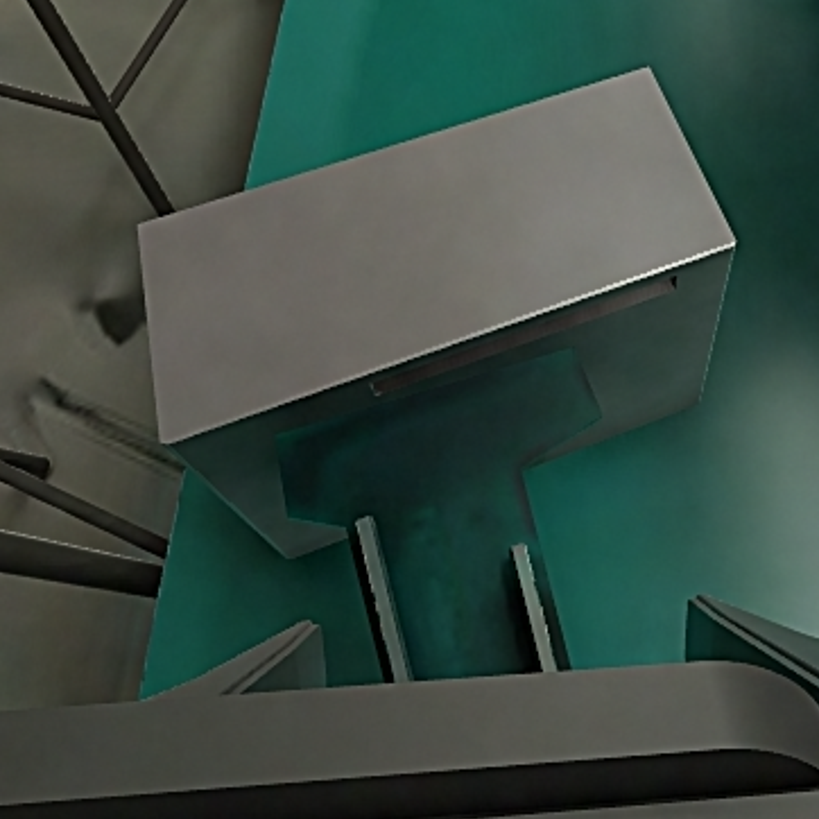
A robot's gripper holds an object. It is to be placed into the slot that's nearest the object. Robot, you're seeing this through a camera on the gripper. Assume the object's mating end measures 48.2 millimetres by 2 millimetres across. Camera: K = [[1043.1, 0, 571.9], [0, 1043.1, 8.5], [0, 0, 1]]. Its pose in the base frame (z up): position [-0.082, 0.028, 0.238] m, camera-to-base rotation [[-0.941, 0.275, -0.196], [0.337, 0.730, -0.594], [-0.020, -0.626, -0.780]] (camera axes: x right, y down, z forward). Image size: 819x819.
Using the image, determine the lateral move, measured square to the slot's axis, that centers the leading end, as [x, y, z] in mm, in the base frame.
[-17.5, 0.0, -2.2]
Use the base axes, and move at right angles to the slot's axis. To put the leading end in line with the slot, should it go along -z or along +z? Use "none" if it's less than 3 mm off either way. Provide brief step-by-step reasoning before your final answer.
Move right ≈ 17.5 mm, along [-1.00, 0.00, 0.02]
Move farther from the camera ≈ 2.6 mm, along [-0.02, 0.00, -1.00]
z: 17.5 × 0.02 + 2.6 × -1.0 = -2.2 mm
Answer: none
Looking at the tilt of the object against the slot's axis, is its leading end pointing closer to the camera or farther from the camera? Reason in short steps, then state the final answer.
Leading end at (428, 387)
30 mm back along its center line: (481, 595)
If it were straight, that would be at (483, 591)
The difference has a component of 4.2 px farther from the camera
At about 1.5 px/mm, that's 4.2 / 1.5 = 2.8 mm
Its back end leans asin(2.8 / 30) = 5° that way, so its leading end points closer to the camera
Answer: closer
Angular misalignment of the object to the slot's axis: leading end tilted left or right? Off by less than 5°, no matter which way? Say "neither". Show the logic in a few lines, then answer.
Leading end at (428, 387)
30 mm back along its center line: (481, 595)
If it were straight, that would be at (483, 591)
The difference has a component of 3.7 px left
At about 7.38 px/mm, that's 3.7 / 7.38 = 0.5 mm
Its back end leans asin(0.5 / 30) = 1° that way, so its leading end points right
Answer: neither
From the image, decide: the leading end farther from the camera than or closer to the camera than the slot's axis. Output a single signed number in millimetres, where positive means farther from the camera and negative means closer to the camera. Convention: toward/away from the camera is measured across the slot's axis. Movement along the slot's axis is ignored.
-2.6
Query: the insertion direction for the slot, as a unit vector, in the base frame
[0.00, -1.00, 0.00]
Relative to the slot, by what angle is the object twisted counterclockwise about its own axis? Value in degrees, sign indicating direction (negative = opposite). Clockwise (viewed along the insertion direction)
-3
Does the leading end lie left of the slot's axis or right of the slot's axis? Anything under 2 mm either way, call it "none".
left
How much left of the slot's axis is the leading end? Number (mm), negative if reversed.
17.5
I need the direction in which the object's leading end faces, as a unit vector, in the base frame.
[-0.02, -1.00, 0.09]
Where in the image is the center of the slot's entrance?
(528, 335)
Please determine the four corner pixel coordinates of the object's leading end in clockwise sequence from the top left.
(274, 435), (571, 338), (570, 342), (276, 438)
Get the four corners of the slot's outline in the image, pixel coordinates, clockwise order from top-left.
(369, 384), (677, 275), (675, 290), (375, 396)
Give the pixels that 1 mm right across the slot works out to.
6.2
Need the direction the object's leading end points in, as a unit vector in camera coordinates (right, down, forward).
[-0.32, -0.79, 0.52]
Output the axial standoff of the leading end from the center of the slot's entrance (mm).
3.4 mm
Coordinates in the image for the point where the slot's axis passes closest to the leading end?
(535, 354)
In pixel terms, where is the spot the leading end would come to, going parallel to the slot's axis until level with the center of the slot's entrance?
(422, 367)
